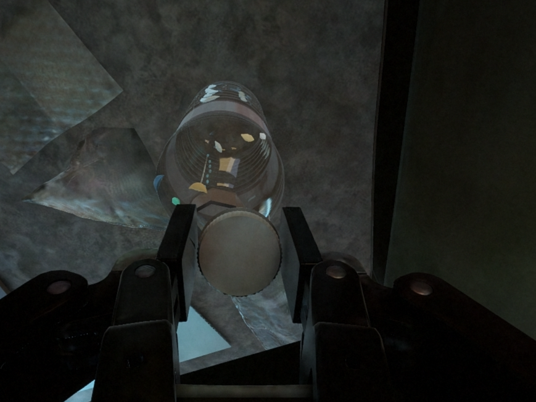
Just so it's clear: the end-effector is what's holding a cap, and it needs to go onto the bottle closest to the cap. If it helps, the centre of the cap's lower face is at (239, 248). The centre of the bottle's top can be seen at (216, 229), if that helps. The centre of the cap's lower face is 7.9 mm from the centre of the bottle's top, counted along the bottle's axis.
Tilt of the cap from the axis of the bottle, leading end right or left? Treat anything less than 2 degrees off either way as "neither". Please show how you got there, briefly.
Leading end at (239, 248)
10 mm back along its center line: (239, 253)
If it were straight, that would be at (239, 264)
The difference has a component of 0.6 px left
At about 2.89 px/mm, that's 0.6 / 2.89 = 0.2 mm
Its tail end leans asin(0.2 / 10) = 1° that way, so its leading end points right
Final answer: neither
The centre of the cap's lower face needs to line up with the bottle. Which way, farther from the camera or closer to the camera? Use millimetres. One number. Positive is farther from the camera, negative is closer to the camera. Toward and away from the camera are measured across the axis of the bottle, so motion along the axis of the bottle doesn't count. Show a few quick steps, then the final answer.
Leading end at (239, 248), bottle at (216, 229)
Gap along the axis ≈ 7.9 mm
Pushed straight on, it lands at (239, 237)
Its miss has a component of 7.6 px farther from the camera
Scale that way ≈ 2.21 px/mm
Offset = 7.6 / 2.21 = 3.4 mm
Final answer: -3.4
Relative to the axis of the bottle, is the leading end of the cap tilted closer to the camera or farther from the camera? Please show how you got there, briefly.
If it were straight, the cap would be seen about 33° from end-on
It's seen about 10° from end-on
Its tail end leans 33 - 10 = 23° closer to the camera, so its leading end points farther from the camera
Final answer: Farther
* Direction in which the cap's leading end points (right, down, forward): [-0.02, -0.11, 0.99]
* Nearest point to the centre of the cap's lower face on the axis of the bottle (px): (215, 239)
